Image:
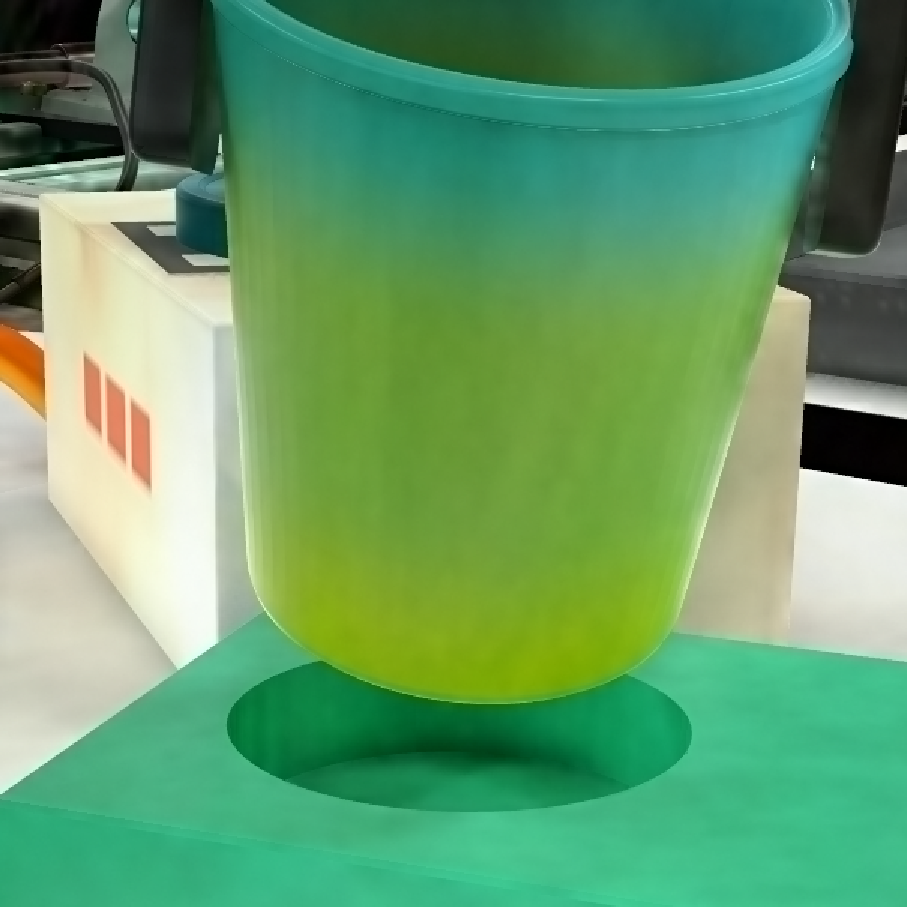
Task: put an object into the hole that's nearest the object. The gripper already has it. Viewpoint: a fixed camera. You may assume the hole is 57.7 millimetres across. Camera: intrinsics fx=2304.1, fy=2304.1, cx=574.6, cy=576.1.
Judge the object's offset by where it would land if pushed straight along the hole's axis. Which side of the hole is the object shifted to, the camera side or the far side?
The camera side, 7.4 mm.

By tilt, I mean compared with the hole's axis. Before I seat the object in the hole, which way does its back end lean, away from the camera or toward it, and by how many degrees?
Toward the camera, by 16 degrees.

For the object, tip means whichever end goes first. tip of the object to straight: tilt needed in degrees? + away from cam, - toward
-16°

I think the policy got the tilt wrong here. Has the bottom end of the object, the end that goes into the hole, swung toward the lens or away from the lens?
away

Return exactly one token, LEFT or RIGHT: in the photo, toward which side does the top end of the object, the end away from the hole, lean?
RIGHT

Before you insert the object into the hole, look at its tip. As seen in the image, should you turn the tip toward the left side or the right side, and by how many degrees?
The right side, 4 degrees
